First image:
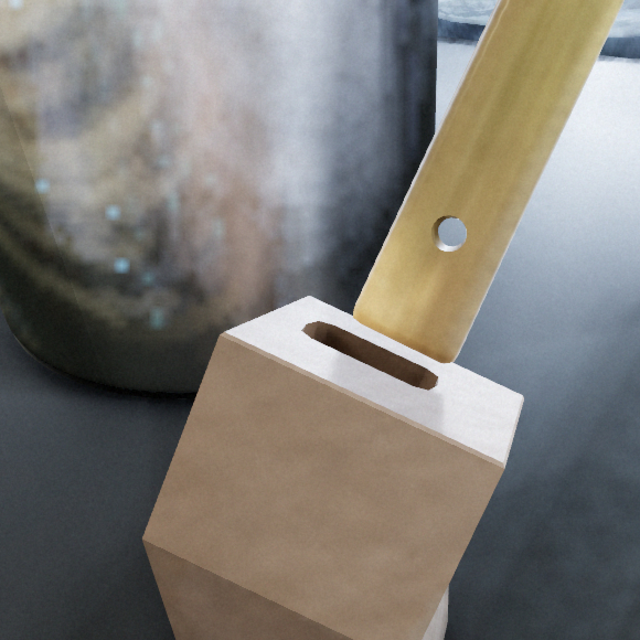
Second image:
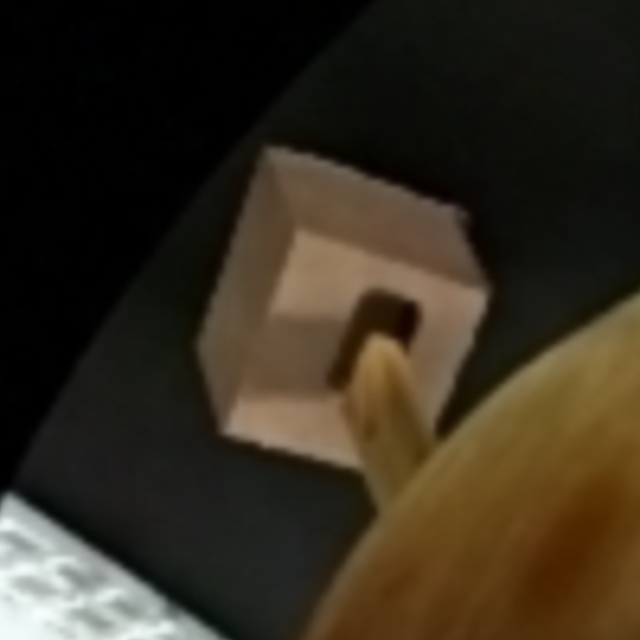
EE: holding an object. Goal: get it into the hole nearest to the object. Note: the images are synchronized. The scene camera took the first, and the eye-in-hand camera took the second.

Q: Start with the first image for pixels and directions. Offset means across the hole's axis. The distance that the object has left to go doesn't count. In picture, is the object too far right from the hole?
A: Yes
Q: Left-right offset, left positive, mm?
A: -3.6 mm
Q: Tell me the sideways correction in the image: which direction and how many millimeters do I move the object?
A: Left, 3.6 mm
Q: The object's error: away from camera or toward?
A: Toward the camera.
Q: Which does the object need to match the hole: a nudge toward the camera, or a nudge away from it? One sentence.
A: It needs a nudge away from the camera.
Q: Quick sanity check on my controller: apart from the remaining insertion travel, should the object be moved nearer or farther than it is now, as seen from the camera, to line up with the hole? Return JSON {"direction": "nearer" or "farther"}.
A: {"direction": "farther"}
